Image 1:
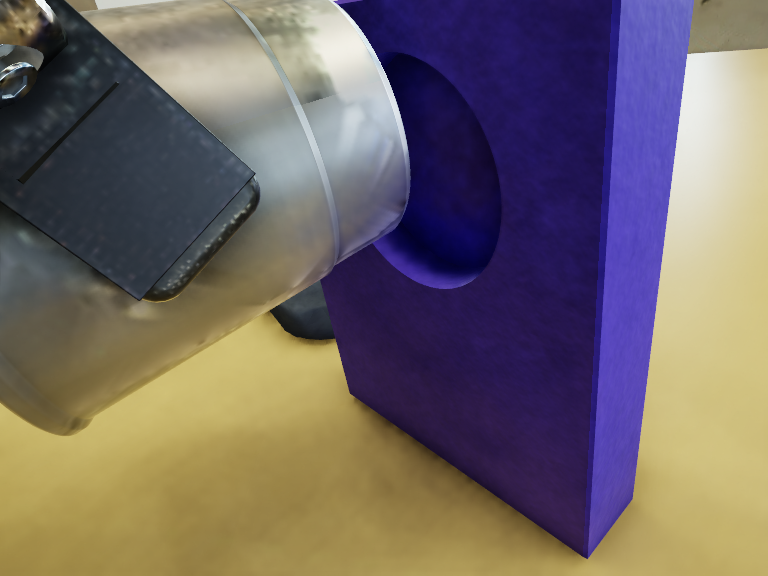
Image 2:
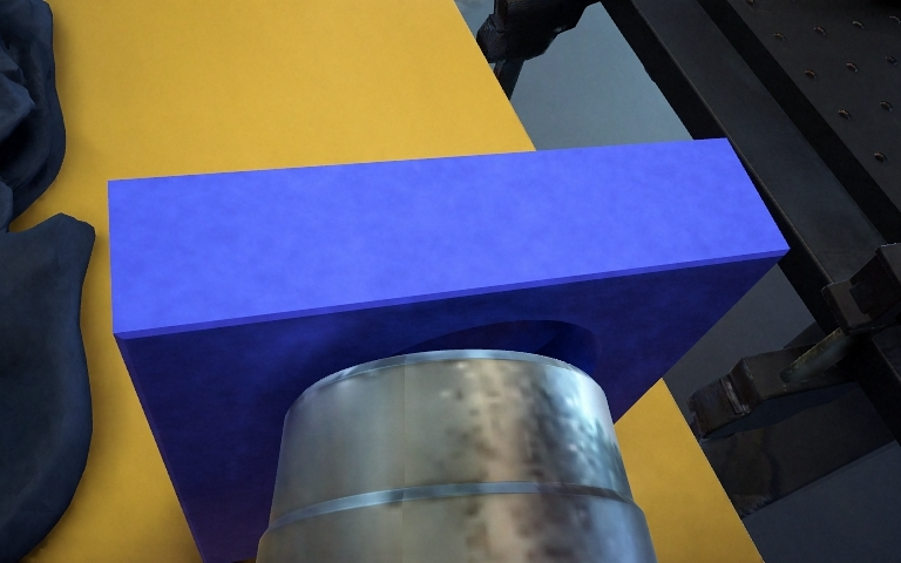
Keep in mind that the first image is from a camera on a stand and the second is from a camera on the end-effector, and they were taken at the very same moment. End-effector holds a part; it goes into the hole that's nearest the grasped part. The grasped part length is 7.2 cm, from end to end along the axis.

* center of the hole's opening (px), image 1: (407, 181)
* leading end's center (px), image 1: (347, 121)
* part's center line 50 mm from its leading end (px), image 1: (108, 216)
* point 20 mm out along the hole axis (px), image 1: (336, 215)
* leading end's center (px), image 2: (445, 407)
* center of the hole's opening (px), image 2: (463, 395)
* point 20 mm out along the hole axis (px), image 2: (494, 505)
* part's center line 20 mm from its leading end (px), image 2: (453, 543)
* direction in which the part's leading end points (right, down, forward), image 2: [-0.06, -0.88, 0.46]
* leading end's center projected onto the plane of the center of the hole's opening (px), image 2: (434, 365)
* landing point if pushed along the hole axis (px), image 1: (372, 112)
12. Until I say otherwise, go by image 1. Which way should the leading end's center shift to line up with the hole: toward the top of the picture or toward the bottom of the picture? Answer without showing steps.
down
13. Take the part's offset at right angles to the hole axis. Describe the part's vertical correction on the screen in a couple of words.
Move it down
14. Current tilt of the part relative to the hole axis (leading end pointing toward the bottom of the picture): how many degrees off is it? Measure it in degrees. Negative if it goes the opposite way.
-0.6
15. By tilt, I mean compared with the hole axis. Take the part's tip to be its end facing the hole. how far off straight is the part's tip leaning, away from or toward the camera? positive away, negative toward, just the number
-11.0°
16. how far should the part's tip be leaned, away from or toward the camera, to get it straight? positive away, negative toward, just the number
+11.0°
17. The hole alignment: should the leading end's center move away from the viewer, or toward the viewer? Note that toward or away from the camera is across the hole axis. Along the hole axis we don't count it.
toward
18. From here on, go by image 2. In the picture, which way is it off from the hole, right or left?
left
